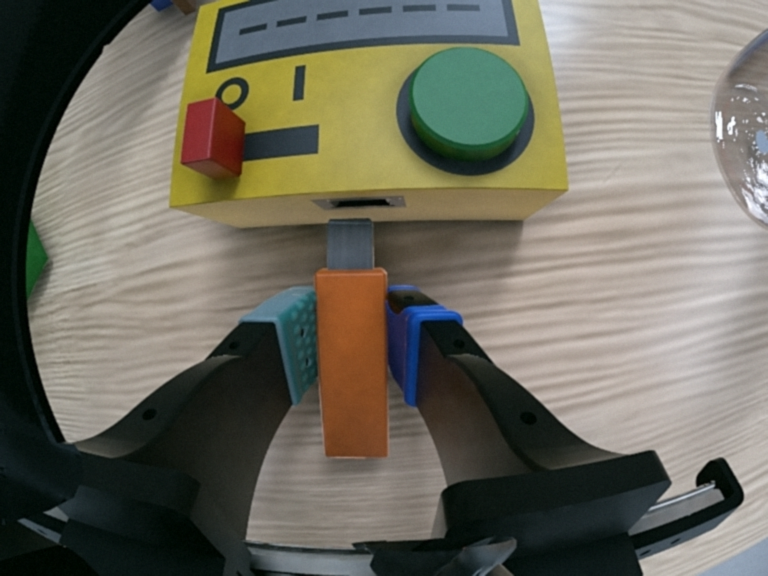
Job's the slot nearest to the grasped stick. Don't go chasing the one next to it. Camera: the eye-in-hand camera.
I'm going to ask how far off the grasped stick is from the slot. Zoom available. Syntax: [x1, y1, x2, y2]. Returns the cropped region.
[220, 160, 460, 400]
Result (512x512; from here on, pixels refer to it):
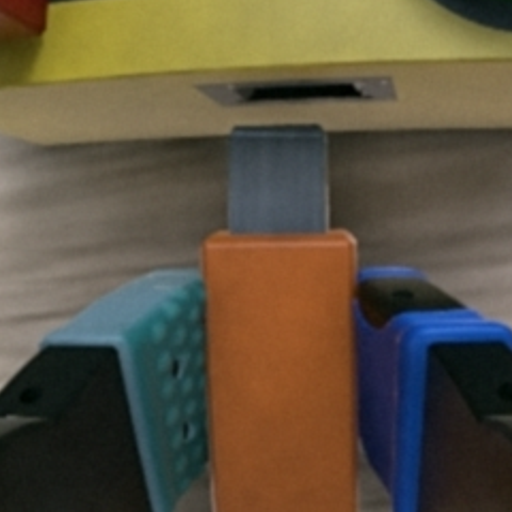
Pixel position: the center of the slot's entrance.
[299, 92]
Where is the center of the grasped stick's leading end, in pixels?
[277, 125]
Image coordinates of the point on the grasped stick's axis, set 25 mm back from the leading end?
[281, 315]
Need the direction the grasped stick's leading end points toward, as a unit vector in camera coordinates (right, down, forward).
[-0.01, -0.99, -0.14]
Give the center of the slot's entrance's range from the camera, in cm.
10.6 cm
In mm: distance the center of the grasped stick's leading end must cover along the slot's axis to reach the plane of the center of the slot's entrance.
4 mm
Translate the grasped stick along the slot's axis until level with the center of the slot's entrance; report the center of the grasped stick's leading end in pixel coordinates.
[277, 98]
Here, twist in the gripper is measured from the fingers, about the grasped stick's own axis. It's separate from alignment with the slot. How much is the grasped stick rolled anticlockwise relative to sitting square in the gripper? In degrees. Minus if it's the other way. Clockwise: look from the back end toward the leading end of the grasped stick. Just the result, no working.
2
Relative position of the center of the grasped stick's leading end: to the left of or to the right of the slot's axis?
left
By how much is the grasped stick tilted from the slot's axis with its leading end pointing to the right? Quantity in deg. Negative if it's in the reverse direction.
-1
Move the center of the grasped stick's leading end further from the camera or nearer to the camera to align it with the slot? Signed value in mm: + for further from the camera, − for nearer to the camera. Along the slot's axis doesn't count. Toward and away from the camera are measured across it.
-4
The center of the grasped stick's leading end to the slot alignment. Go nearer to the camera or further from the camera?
nearer
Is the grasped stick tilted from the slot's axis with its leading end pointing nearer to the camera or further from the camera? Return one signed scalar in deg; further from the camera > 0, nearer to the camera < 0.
-7
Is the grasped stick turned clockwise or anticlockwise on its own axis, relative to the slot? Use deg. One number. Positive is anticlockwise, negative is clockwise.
-6
